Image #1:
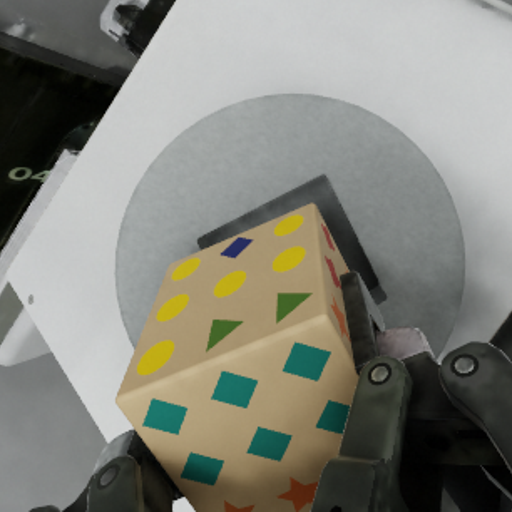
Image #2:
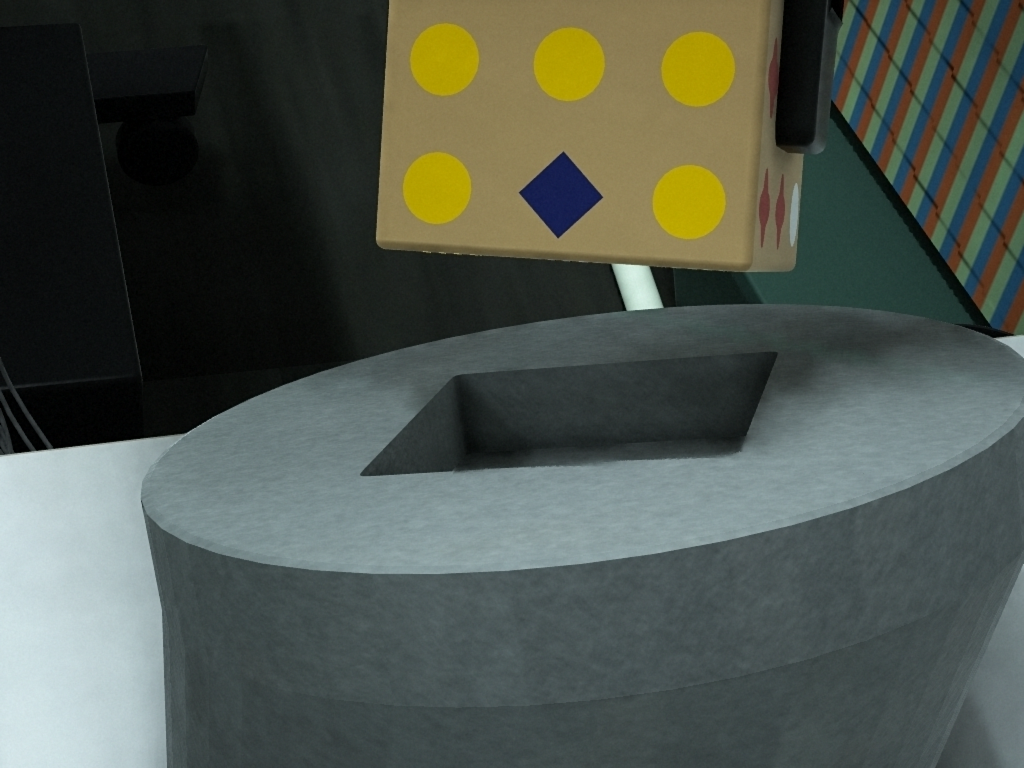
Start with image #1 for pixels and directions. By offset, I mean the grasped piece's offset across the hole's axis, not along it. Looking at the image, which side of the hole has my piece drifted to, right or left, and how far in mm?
Left, 7.6 mm
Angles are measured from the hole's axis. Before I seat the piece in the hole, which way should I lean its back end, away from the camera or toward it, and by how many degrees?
Toward the camera, by 15 degrees.
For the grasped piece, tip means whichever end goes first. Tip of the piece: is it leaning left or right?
Right.
